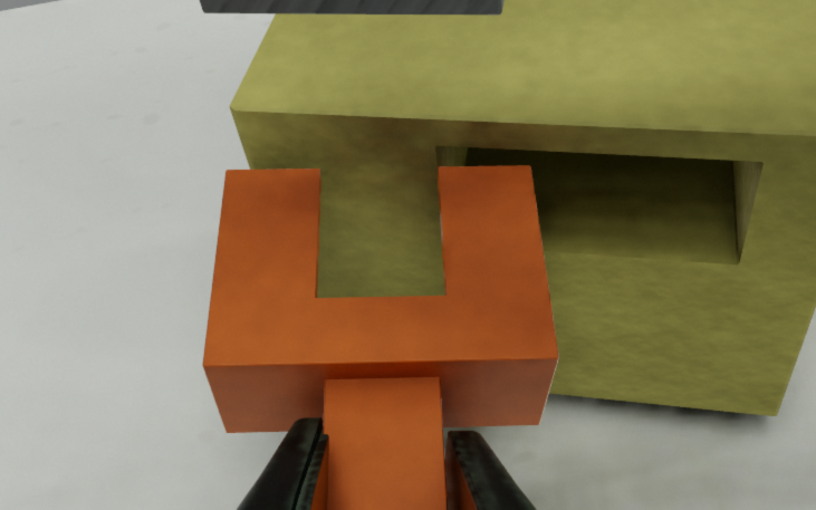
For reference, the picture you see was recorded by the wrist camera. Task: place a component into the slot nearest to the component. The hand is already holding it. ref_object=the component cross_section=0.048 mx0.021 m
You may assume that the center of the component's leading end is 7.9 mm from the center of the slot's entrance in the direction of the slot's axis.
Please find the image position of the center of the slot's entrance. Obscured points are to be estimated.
(590, 206)
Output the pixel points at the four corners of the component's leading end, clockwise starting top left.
(225, 168), (531, 164), (516, 243), (243, 248)
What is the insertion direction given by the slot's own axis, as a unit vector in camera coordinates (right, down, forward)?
[0.18, -0.74, 0.65]
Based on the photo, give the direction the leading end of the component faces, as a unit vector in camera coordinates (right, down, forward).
[-0.04, -0.80, 0.60]
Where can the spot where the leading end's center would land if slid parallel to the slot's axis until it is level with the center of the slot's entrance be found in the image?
(390, 175)
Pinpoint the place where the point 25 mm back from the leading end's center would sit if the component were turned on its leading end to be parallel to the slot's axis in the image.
(344, 328)
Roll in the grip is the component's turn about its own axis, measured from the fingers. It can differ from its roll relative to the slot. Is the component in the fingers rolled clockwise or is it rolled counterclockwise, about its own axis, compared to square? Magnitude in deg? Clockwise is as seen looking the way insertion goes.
1 deg counterclockwise
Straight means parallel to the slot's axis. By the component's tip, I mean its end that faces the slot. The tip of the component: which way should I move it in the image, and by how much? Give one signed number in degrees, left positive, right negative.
-13°
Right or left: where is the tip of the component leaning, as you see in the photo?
left
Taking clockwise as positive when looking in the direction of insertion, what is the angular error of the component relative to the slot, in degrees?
7°
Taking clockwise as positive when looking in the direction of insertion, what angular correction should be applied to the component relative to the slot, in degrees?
-7°
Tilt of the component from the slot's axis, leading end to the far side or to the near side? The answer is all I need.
Near side
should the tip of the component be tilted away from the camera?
yes
